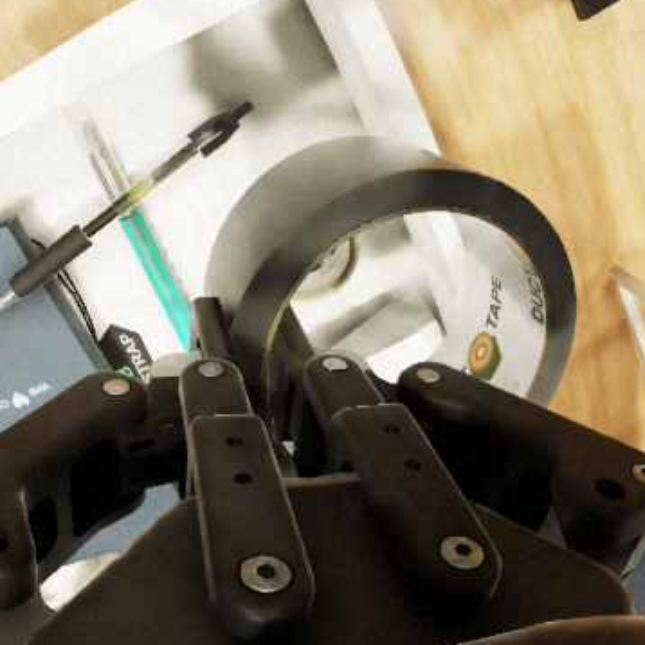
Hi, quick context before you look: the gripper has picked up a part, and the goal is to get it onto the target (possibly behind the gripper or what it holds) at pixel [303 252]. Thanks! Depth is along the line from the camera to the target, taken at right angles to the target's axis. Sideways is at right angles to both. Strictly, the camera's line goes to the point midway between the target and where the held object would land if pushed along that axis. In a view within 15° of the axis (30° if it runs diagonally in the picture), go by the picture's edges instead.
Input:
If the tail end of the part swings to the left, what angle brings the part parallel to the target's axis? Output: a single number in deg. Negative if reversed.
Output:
6
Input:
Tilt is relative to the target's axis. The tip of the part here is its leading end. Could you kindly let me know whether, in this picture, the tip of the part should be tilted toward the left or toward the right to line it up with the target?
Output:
The tip should be tilted toward the right.
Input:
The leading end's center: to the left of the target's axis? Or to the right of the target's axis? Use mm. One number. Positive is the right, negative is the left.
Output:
11.9
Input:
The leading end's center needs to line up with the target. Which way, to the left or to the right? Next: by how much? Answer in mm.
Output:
Left, 11.9 mm
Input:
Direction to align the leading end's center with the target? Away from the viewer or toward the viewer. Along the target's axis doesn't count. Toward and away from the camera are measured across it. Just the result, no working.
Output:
Away
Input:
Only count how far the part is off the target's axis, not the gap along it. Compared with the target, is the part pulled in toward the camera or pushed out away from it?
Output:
Pulled in
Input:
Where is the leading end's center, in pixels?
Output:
[357, 289]
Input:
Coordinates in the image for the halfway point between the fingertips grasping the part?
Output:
[235, 329]
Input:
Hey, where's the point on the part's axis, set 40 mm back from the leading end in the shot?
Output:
[403, 347]
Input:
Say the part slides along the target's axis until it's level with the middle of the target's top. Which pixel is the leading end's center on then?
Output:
[320, 220]
